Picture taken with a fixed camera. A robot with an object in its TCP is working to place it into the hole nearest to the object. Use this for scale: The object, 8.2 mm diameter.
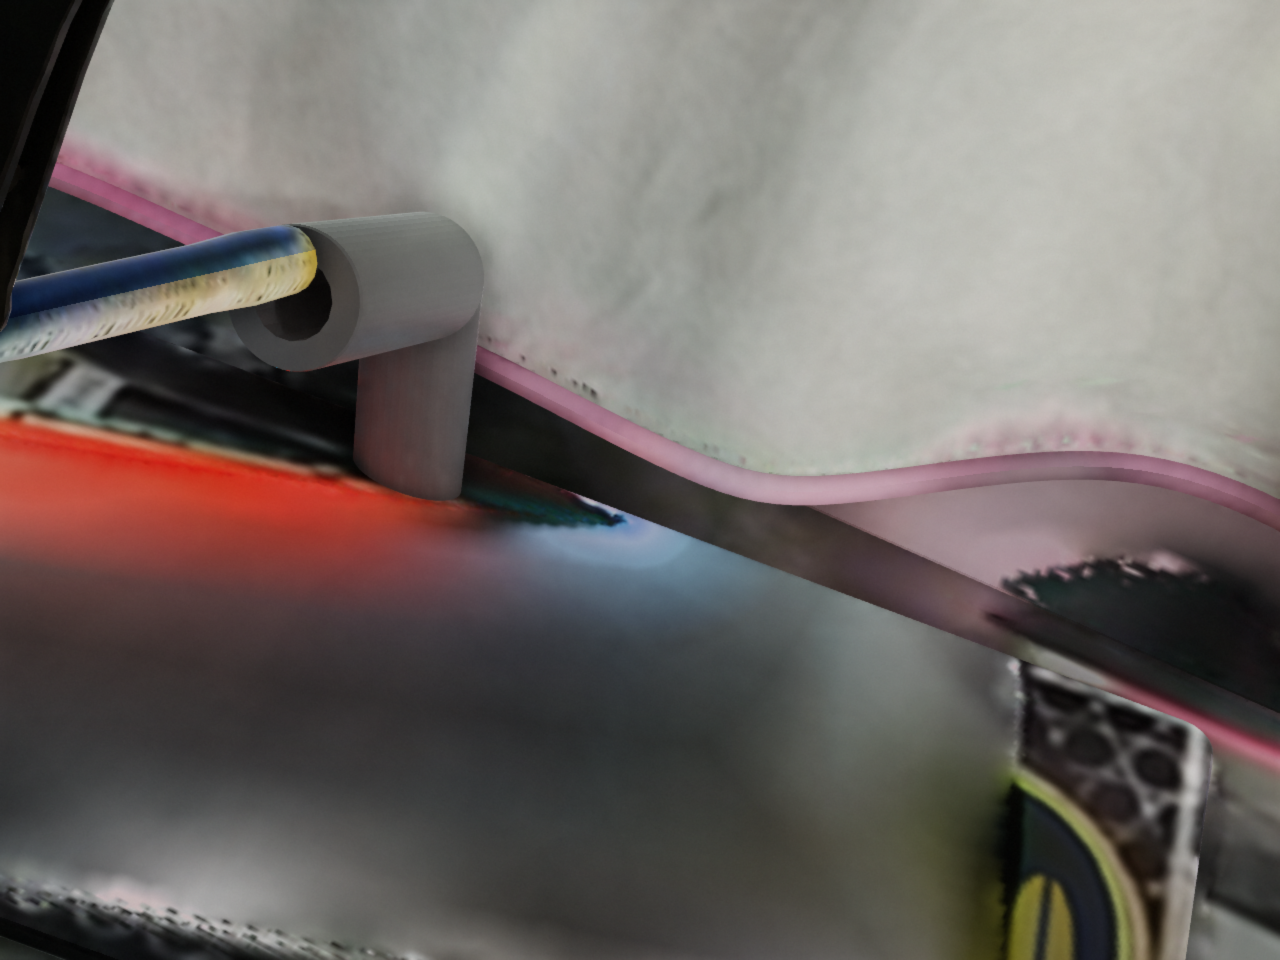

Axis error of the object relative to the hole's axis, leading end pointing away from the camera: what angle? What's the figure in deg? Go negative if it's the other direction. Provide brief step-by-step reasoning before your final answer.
Leading end at (287, 259)
30 mm back along its center line: (130, 294)
If it were straight, that would be at (156, 276)
The difference has a component of 29.5 px further from the camera
At about 8.77 px/mm, that's 29.5 / 8.77 = 3.4 mm
Its tail end leans asin(3.4 / 30) = 7° that way, so its leading end points nearer to the camera
So: -7

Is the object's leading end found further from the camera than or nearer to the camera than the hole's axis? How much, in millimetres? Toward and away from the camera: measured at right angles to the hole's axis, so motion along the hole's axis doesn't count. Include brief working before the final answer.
Leading end at (287, 259), hole at (292, 298)
Gap along the axis ≈ 1.7 mm
Pushed straight in, it lands at (293, 258)
Its miss has a component of 7.2 px nearer to the camera
Scale that way ≈ 7.88 px/mm
Offset = 7.2 / 7.88 = 0.9 mm
So: Nearer, 0.9 mm

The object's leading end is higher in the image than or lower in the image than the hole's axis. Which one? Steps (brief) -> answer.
Leading end at (287, 259), hole at (292, 298)
Gap along the axis ≈ 1.7 mm
Pushed straight in, it lands at (293, 258)
Its miss has a component of 39.5 px toward the top of the picture
Scale that way ≈ 8.73 px/mm
Offset = 39.5 / 8.73 = 4.5 mm
So: Higher

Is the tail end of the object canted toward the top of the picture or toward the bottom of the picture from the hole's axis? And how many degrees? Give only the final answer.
Down, 3°
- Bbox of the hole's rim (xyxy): [253, 255, 332, 341]
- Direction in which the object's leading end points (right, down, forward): [0.38, -0.21, 0.90]
